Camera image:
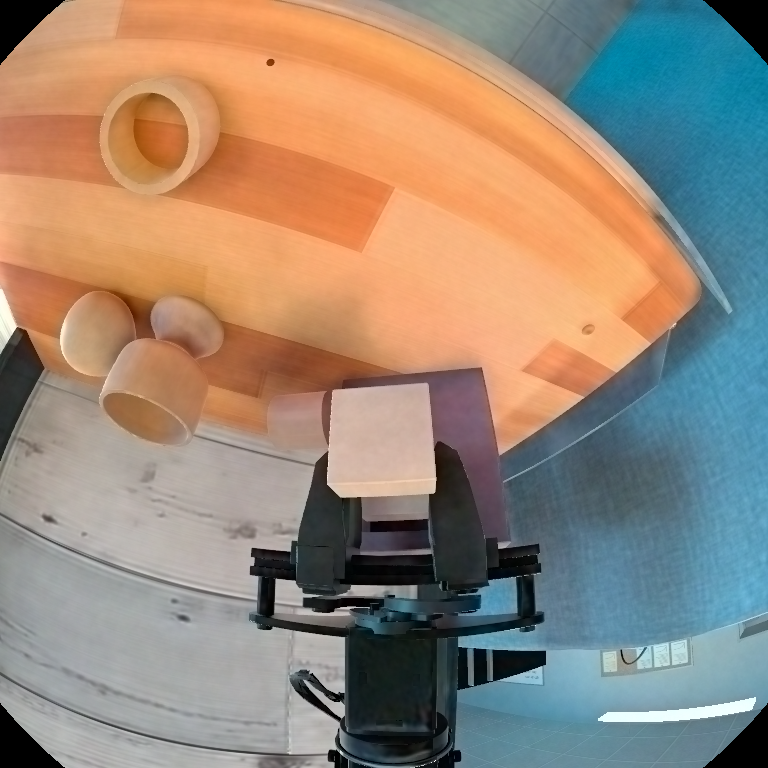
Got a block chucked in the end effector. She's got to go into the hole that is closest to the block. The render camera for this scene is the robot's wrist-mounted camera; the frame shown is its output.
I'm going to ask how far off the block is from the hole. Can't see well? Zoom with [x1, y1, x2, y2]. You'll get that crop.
[260, 360, 500, 600]
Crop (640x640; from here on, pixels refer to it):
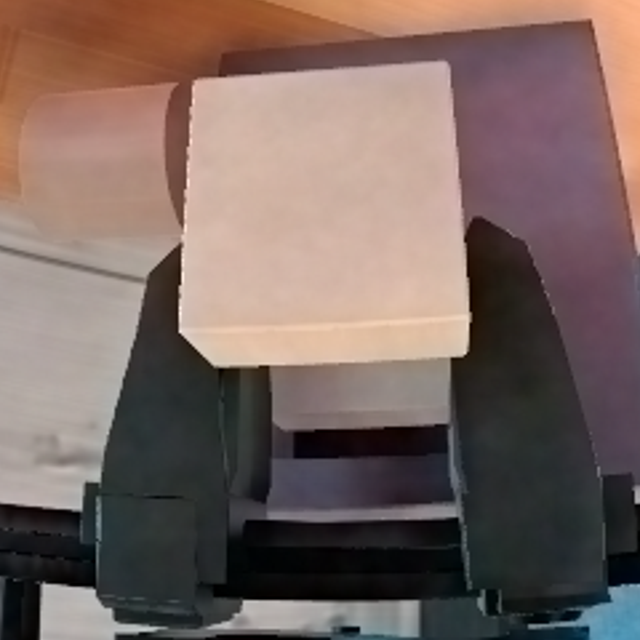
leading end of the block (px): [368, 340]
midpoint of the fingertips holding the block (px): [353, 245]
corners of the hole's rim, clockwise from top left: [271, 291], [439, 281], [447, 453], [264, 459]
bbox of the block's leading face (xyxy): [282, 251, 462, 431]
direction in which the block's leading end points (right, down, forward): [0.12, 0.52, 0.84]
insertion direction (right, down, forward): [0.15, 0.60, 0.79]
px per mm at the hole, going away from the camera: 5.6
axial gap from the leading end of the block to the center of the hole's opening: 4 mm
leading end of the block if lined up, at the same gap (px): [351, 362]
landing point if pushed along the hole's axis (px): [371, 347]
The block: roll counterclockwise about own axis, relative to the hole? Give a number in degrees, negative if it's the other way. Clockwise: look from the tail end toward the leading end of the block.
0
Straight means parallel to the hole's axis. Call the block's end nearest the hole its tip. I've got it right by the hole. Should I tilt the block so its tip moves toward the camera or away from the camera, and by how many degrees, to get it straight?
Tip toward the camera, 6°
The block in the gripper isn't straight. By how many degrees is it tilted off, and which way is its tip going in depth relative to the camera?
6°, tip away from the camera
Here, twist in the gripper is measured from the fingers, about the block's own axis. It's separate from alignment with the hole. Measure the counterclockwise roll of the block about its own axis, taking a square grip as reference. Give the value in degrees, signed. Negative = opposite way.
1
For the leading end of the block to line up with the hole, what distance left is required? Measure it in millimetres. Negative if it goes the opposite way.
4
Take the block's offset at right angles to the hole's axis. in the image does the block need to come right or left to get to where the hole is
left
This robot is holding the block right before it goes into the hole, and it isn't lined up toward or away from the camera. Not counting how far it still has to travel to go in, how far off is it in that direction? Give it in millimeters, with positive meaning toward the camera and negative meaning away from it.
-3 mm
